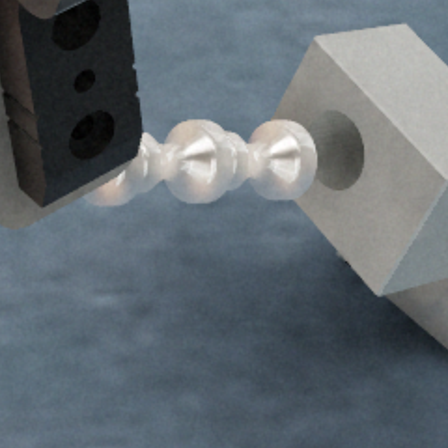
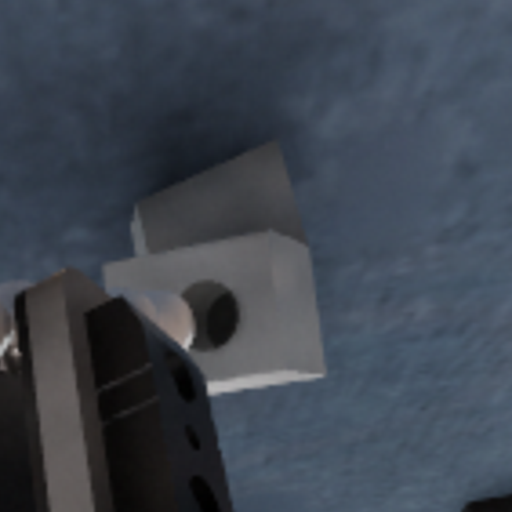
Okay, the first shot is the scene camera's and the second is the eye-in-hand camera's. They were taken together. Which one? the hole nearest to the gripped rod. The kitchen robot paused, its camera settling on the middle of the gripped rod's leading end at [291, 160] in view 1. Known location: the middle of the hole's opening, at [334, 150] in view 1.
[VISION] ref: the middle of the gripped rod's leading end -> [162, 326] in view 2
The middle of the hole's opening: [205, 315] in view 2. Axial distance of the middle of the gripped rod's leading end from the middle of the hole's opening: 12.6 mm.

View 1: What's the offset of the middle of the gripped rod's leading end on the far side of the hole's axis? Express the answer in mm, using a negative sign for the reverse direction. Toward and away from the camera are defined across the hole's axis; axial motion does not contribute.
-3.6

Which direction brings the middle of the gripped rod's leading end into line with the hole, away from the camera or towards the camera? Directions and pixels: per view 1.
Away
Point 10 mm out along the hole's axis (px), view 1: [287, 159]
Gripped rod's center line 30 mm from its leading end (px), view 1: [133, 162]
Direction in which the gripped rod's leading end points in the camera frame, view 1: [0.78, 0.00, 0.63]
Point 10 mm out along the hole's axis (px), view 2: [181, 309]
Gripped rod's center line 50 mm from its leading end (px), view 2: [20, 328]
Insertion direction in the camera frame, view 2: [0.39, 0.13, 0.91]
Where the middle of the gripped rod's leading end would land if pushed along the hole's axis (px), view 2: [194, 332]
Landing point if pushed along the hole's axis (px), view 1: [351, 148]
